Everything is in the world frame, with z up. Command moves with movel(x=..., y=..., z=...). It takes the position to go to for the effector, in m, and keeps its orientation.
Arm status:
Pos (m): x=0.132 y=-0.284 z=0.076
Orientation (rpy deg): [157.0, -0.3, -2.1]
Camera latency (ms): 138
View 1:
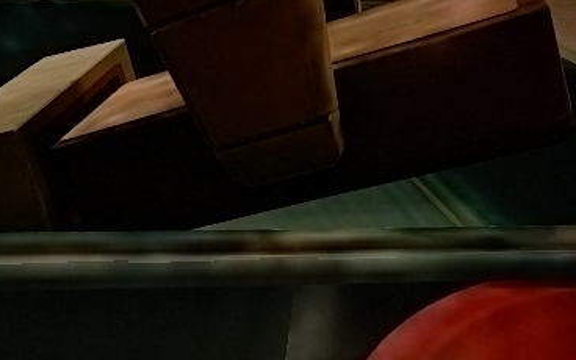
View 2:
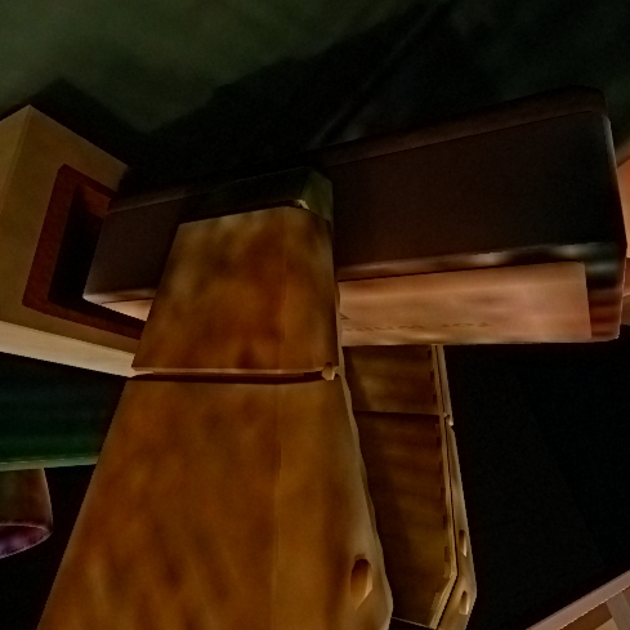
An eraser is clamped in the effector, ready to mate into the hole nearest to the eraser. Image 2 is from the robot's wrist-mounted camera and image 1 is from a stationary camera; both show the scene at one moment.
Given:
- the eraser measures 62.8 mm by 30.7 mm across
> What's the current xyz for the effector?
x=0.132 y=-0.284 z=0.076
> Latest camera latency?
138 ms
